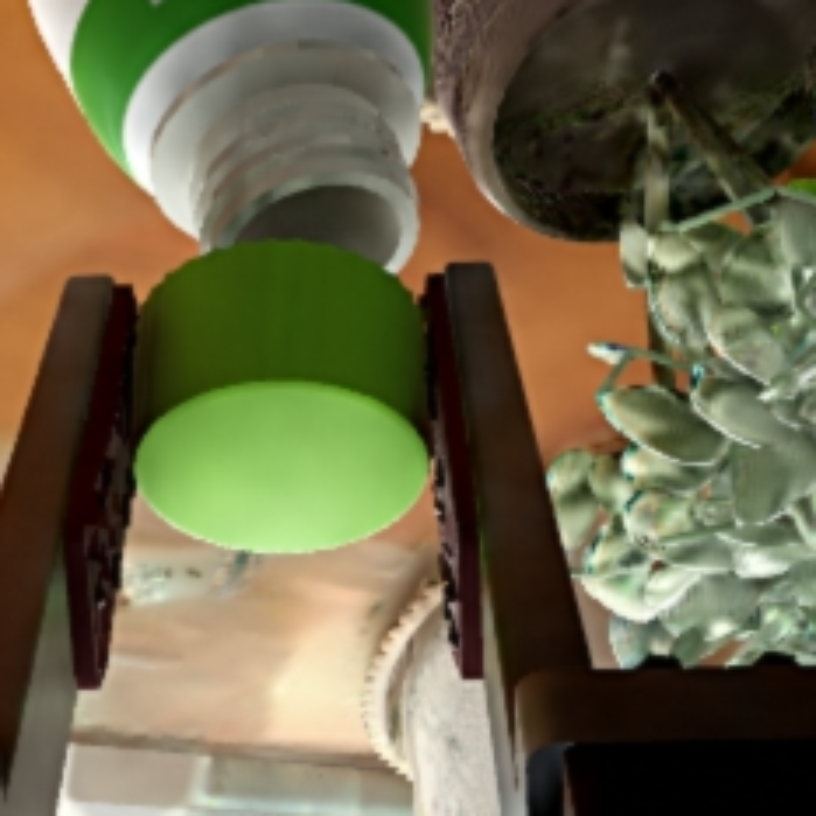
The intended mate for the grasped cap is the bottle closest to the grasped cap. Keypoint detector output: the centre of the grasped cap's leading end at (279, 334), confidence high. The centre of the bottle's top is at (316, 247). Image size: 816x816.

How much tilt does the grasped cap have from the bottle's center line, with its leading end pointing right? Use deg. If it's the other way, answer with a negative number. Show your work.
Leading end at (279, 334)
10 mm back along its center line: (280, 417)
If it were straight, that would be at (301, 414)
The difference has a component of 20.2 px left
At about 9.68 px/mm, that's 20.2 / 9.68 = 2.1 mm
Its tail end leans asin(2.1 / 10) = 12° that way, so its leading end points right
=> 12
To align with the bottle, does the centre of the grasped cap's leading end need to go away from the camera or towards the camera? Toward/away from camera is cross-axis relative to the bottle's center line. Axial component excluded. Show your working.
Leading end at (279, 334), bottle at (316, 247)
Gap along the axis ≈ 11.9 mm
Pushed straight on, it lands at (256, 248)
Its miss has a component of 16.5 px towards the camera
Scale that way ≈ 5.63 px/mm
Offset = 16.5 / 5.63 = 2.9 mm
=> Away
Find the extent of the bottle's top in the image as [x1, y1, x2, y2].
[212, 171, 417, 319]
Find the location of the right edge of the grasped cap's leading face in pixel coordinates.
(423, 316)
